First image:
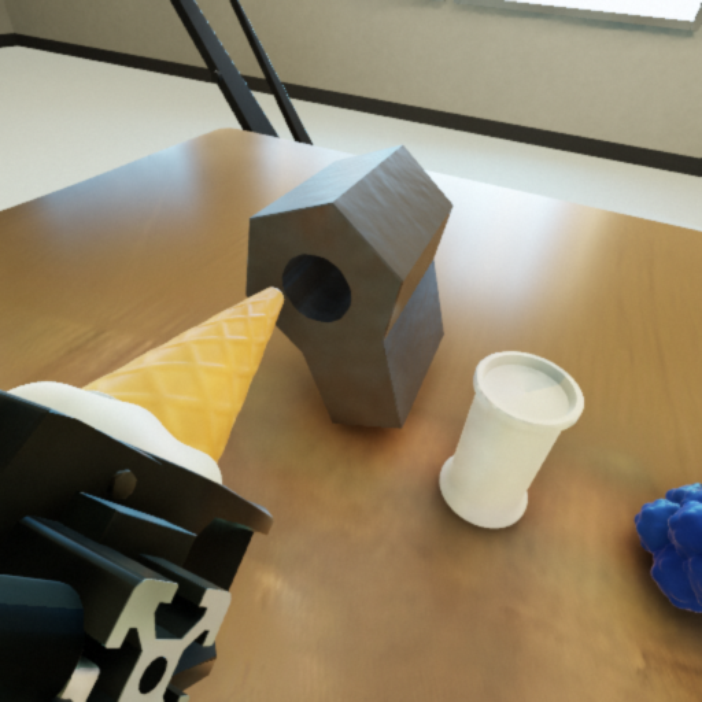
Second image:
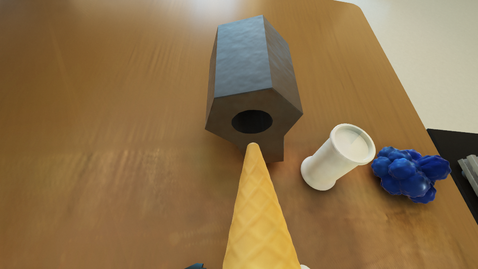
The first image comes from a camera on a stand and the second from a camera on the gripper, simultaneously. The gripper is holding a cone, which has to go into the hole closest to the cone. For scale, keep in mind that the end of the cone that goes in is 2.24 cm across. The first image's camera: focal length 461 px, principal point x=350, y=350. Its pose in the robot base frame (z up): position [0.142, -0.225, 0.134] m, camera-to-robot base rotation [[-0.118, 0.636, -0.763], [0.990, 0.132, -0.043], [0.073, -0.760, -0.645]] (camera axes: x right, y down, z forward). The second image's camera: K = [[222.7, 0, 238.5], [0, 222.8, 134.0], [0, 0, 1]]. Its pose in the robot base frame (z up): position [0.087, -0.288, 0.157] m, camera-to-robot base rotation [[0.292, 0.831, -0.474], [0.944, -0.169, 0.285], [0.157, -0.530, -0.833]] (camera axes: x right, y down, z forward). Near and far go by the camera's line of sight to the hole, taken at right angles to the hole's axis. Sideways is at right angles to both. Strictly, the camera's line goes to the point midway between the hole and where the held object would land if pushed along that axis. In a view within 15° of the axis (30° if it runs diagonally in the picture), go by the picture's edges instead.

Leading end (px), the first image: x=277, y=293
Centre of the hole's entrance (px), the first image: x=316, y=289
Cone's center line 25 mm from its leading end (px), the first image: x=224, y=352
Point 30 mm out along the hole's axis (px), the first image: x=264, y=345
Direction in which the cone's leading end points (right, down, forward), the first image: [0.37, -0.62, 0.69]
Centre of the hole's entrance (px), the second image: x=252, y=122
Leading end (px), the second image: x=252, y=143
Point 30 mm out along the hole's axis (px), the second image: x=255, y=172
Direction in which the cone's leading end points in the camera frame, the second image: [-0.03, -0.88, 0.48]
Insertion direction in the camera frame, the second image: [-0.02, -0.84, 0.53]
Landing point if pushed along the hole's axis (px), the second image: x=251, y=113
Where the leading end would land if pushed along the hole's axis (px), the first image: x=309, y=262

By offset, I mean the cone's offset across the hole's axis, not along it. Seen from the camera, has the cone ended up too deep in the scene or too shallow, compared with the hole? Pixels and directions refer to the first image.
Too shallow

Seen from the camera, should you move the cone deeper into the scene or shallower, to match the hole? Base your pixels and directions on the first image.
Deeper

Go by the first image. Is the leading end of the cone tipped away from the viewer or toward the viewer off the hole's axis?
Toward

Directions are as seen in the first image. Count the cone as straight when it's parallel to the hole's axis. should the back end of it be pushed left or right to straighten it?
left

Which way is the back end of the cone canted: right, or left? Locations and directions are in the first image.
It's canted right.
